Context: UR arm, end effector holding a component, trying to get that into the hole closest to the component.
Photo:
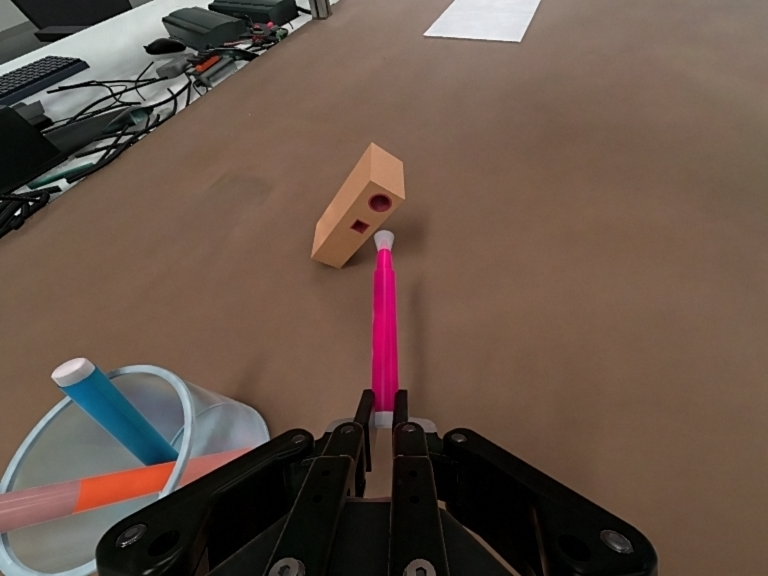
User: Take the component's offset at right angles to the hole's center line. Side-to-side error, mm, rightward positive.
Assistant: 3.3 mm

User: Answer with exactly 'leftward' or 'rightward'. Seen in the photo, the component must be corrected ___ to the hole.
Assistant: leftward

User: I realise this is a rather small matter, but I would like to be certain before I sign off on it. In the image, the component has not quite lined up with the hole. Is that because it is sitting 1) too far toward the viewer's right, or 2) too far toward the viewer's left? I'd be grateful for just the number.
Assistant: 1

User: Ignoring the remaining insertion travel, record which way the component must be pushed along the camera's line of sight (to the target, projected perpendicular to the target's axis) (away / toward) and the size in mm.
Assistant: Toward, 1.6 mm

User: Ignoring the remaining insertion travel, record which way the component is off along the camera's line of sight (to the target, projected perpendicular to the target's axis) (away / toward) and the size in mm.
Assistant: Away, 1.6 mm

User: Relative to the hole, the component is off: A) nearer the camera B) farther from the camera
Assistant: B
